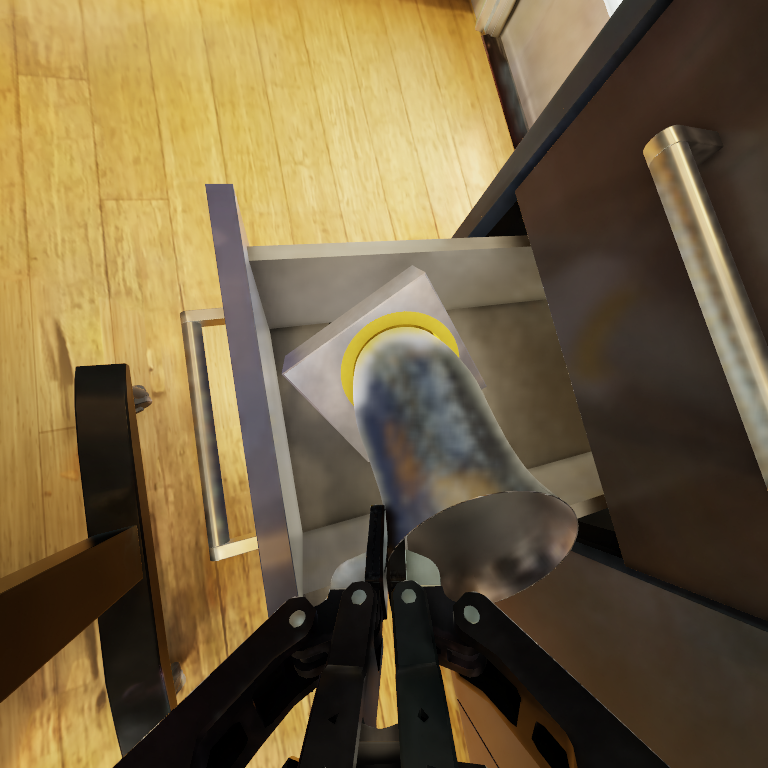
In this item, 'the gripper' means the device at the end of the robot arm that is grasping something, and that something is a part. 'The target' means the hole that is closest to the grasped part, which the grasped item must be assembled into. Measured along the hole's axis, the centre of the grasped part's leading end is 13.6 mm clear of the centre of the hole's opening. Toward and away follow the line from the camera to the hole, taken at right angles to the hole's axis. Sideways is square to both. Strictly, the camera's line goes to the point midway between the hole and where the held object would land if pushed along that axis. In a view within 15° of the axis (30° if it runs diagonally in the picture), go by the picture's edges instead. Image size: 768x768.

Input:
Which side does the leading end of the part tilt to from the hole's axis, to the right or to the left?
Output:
right

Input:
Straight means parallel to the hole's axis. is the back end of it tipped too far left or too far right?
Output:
left

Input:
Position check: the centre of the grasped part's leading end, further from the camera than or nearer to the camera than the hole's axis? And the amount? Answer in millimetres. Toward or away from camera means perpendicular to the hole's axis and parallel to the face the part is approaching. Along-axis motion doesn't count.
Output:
7.6 mm nearer

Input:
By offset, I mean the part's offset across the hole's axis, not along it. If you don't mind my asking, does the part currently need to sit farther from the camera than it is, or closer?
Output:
farther

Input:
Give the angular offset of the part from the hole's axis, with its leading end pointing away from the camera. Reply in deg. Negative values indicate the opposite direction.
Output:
-1
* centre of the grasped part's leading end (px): (401, 371)
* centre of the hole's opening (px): (401, 371)
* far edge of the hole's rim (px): (420, 405)
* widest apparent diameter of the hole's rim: 98 px
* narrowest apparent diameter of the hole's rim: 84 px
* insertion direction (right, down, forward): [-0.19, -0.47, 0.86]
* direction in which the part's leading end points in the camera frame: [-0.15, -0.51, 0.85]
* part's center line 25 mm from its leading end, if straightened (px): (409, 386)
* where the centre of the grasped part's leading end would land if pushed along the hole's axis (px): (398, 364)
